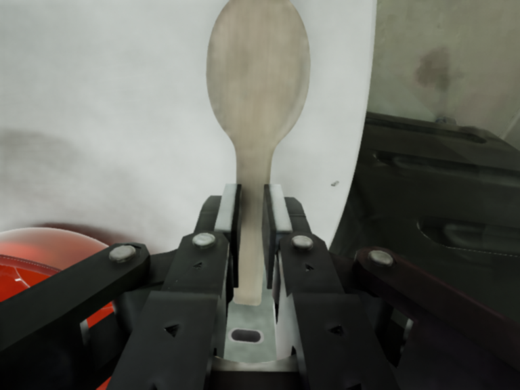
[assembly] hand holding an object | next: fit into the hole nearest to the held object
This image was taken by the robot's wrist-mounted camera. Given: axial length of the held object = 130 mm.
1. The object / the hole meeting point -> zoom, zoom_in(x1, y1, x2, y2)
zoom_in(190, 200, 350, 360)
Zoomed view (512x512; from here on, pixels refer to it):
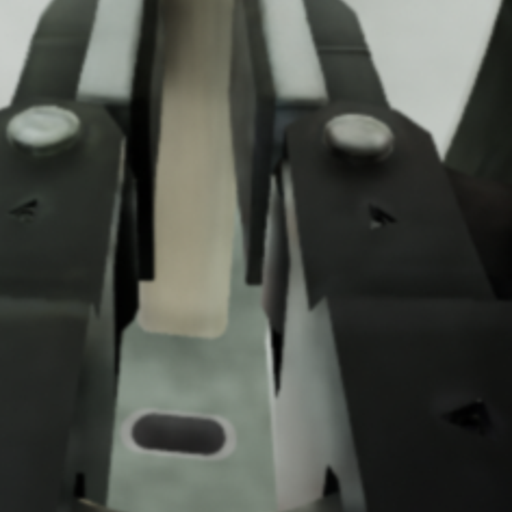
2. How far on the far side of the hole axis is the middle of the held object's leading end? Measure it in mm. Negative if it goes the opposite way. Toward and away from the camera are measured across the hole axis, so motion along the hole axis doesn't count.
10
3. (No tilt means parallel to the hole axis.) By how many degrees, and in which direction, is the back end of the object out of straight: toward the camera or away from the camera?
5.1°, away from the camera
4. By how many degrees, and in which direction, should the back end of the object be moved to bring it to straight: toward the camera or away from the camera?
5.1°, toward the camera
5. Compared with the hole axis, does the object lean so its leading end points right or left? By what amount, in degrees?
left, 1.1°
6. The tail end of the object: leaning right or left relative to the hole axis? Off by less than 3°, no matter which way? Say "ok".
ok
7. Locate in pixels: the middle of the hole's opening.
(178, 433)
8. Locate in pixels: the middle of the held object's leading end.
(181, 327)
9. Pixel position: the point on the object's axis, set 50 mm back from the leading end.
(193, 68)
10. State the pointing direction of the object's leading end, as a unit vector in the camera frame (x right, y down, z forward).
[-0.05, 0.87, 0.50]
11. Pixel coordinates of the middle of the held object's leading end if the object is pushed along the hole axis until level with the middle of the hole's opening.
(181, 377)
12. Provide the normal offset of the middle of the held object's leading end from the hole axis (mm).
10 mm
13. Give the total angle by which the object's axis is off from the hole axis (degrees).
5.2°
